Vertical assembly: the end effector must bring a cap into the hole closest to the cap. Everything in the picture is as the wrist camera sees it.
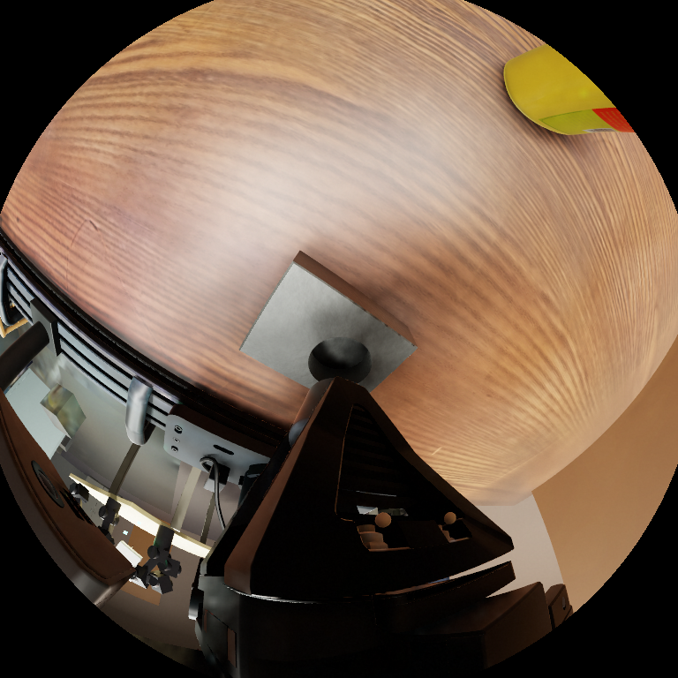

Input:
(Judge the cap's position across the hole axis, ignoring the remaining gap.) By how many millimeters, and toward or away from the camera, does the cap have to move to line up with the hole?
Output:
7 mm toward the camera.
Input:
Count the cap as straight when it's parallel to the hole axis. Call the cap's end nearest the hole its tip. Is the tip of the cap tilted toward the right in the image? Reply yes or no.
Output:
yes
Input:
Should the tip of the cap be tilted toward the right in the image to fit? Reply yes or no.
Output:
no
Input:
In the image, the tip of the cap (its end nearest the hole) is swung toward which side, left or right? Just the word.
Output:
right
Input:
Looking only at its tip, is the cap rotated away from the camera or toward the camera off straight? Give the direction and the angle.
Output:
Away from the camera, 8°
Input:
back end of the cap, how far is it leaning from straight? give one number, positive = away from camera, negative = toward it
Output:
-8°
